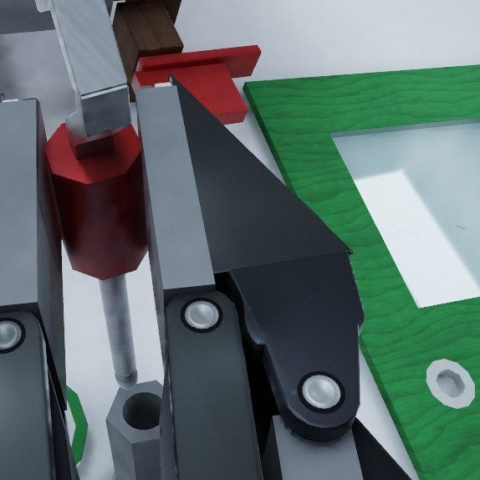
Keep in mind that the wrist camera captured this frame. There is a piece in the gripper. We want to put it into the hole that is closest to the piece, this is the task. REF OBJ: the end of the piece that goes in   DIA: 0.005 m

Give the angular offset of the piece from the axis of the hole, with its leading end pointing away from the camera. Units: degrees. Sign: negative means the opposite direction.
+7
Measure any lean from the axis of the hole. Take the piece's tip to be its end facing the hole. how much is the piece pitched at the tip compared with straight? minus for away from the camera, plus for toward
-7°
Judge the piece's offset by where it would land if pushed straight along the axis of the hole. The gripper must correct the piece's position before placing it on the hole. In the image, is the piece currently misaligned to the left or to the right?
To the left
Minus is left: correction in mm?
3.1 mm
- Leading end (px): (127, 386)
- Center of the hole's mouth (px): (144, 410)
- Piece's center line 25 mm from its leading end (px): (118, 325)
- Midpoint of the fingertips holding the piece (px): (94, 167)
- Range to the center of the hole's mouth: 17.6 cm
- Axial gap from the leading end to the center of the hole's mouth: 11.0 mm
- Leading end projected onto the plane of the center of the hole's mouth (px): (131, 413)
